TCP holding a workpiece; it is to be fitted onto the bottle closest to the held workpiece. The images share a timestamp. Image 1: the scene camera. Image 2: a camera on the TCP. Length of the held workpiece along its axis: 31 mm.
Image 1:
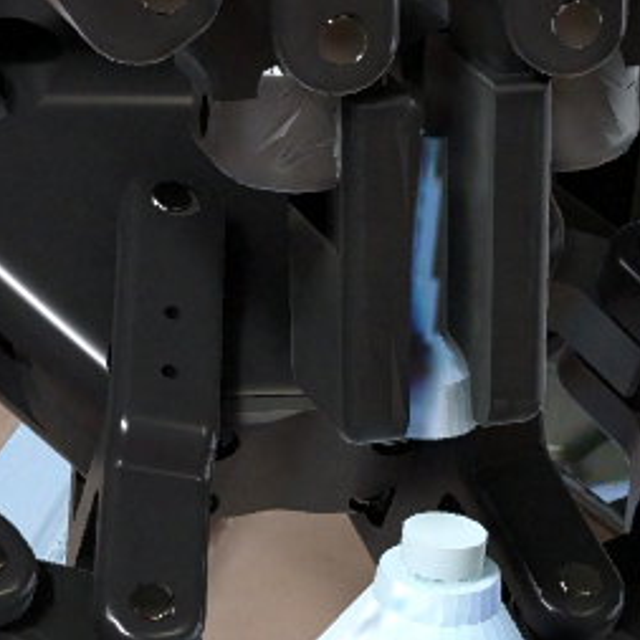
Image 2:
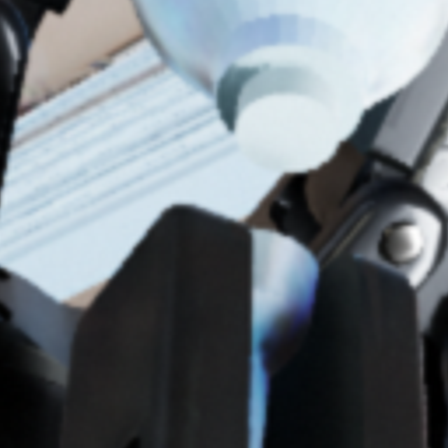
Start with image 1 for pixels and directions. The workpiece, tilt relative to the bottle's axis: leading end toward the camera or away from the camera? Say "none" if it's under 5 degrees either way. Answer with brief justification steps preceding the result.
Leading end at (419, 416)
30 mm back along its center line: (435, 148)
If it were straight, that would be at (453, 152)
The difference has a component of 2.8 px away from the camera
At about 3.06 px/mm, that's 2.8 / 3.06 = 0.9 mm
Its tail end leans asin(0.9 / 30) = 2° that way, so its leading end points toward the camera
Final answer: none

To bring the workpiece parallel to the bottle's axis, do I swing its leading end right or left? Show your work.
Leading end at (419, 416)
30 mm back along its center line: (435, 148)
If it were straight, that would be at (453, 152)
The difference has a component of 17.6 px left
At about 9.64 px/mm, that's 17.6 / 9.64 = 1.8 mm
Its tail end leans asin(1.8 / 30) = 3° that way, so its leading end points right
Final answer: left

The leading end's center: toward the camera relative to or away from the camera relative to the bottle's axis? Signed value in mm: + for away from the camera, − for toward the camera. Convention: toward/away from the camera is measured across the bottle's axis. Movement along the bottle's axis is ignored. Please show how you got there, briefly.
Image 1: leading end at (419, 416), bottle at (445, 530)
Image 2: leading end at (245, 278), bottle at (287, 134)
Let g be the gap along the axis, d the offset away from image 1's camera, and s the offset to the right in image 1
s ≈ -4.3 mm
In image 1 it looks 11.8 mm out along the axis: 0.91 g + 0.42 d = 11.8
In image 2 it looks -2.9 mm across the axis (right is positive): -0.76 d - 0.65 s = -2.9
Solving: g = 9.5 mm, d = 7.5 mm
Final answer: 7.5
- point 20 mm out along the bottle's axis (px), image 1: (468, 357)
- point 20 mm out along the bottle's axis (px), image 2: (277, 306)
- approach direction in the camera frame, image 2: [0.11, -0.72, 0.69]
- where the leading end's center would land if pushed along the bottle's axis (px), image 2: (251, 201)
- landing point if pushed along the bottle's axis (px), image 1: (409, 496)
